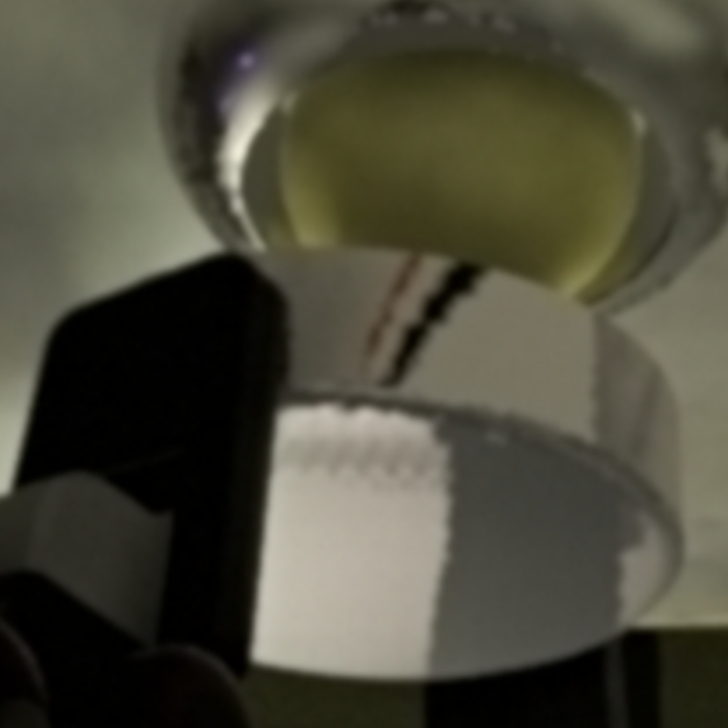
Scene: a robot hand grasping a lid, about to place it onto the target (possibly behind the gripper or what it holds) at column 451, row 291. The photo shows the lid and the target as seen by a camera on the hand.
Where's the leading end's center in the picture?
(363, 435)
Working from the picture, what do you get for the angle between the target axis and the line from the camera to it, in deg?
54°
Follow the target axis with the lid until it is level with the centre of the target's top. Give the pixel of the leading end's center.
(380, 285)
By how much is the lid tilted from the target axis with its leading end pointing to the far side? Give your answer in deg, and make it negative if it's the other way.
0
